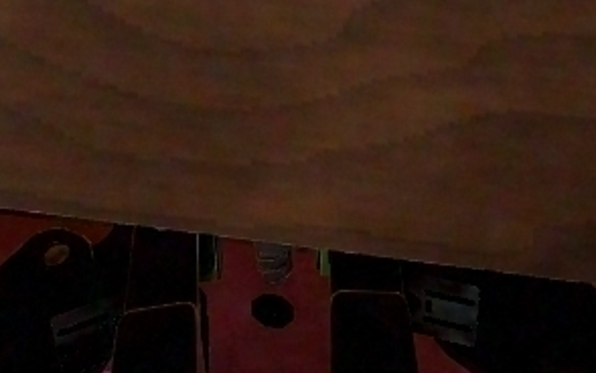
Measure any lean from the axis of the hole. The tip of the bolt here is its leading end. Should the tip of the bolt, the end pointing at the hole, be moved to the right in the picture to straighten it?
No

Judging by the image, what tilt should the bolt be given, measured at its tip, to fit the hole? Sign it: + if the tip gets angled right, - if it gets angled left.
-13°
